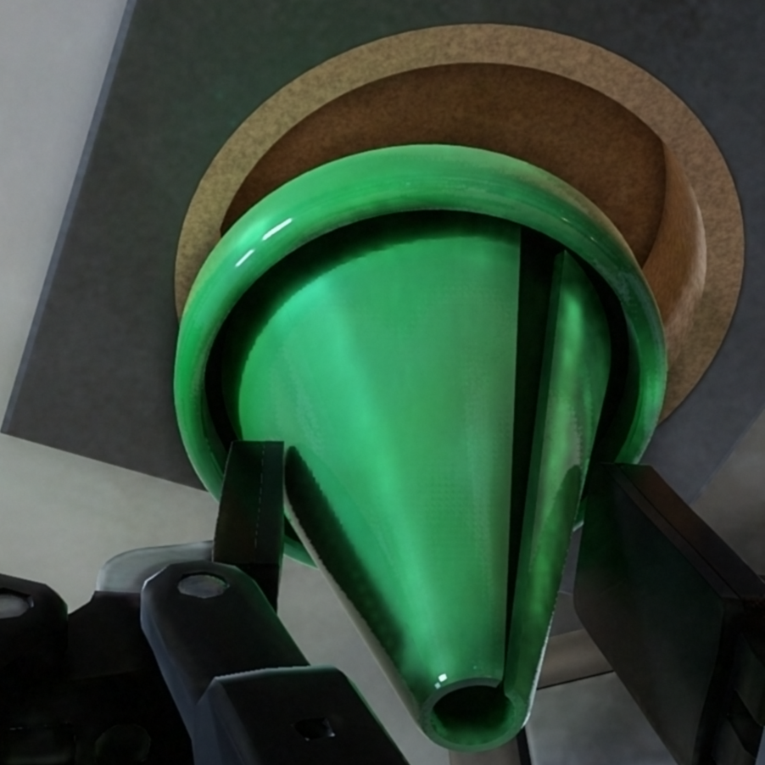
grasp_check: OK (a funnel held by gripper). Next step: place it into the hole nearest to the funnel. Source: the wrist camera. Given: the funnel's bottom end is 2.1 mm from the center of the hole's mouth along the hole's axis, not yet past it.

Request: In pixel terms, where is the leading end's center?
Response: (411, 363)
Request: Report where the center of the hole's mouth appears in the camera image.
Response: (453, 295)
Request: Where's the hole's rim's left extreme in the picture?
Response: (215, 332)
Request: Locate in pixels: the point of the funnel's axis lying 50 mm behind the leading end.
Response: (451, 592)
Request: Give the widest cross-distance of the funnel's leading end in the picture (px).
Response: 477 px
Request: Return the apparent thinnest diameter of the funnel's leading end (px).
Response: 397 px
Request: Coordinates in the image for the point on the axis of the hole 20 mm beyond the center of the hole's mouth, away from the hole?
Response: (467, 375)
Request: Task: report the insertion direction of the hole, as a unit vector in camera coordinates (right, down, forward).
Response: [0.05, -0.59, 0.81]
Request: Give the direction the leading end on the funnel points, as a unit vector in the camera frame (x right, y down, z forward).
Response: [0.03, -0.55, 0.84]
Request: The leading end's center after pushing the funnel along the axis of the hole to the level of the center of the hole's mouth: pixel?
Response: (410, 355)
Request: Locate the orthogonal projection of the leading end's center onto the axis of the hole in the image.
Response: (454, 303)
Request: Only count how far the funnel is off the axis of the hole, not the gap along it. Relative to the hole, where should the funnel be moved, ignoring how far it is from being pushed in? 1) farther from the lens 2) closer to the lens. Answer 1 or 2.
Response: 2
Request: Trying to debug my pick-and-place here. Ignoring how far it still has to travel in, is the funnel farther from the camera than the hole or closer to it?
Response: Farther
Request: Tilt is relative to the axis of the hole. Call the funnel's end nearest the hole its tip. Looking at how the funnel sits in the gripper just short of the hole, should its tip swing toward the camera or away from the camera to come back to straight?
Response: Its tip should swing 2° toward the camera.
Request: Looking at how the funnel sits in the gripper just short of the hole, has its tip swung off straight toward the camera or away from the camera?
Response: Its tip has swung 2° away from the camera.
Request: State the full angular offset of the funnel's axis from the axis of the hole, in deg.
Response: 3°
